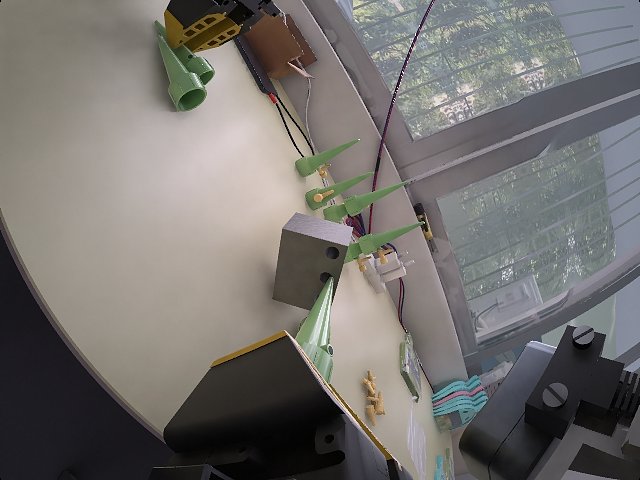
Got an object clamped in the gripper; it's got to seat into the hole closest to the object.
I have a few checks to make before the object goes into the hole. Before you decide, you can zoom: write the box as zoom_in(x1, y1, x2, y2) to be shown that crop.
zoom_in(270, 240, 370, 340)
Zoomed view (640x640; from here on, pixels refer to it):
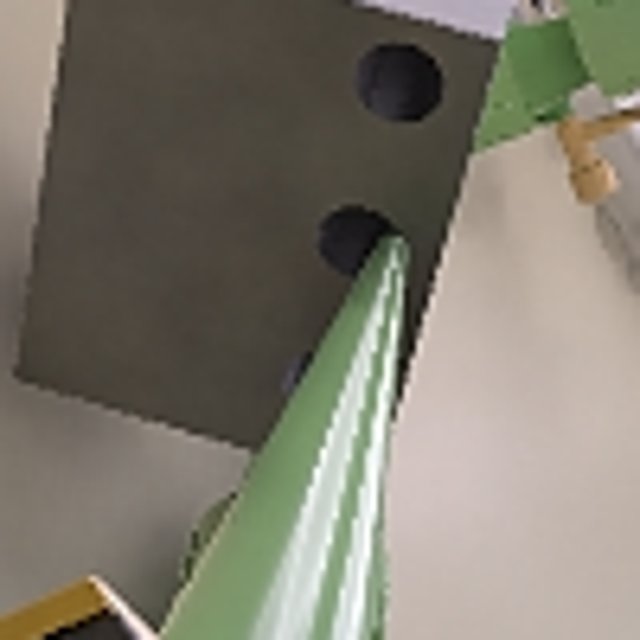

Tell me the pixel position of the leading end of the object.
[393, 244]

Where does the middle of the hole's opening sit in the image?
[358, 243]

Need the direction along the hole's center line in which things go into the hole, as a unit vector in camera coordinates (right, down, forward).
[0.20, -0.40, 0.89]

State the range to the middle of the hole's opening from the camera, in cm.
21.3 cm

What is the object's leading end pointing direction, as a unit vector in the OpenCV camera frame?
[0.20, -0.40, 0.89]

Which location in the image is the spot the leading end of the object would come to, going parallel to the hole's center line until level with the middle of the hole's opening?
[395, 238]

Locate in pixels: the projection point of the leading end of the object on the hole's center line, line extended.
[356, 249]

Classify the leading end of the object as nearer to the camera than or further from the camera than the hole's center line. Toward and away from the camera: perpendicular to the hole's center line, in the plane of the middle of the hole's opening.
nearer

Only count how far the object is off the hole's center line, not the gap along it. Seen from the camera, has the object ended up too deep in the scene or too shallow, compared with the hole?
Too shallow

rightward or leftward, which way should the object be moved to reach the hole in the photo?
leftward

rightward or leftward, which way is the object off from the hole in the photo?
rightward

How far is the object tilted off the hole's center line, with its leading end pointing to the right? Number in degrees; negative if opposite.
0
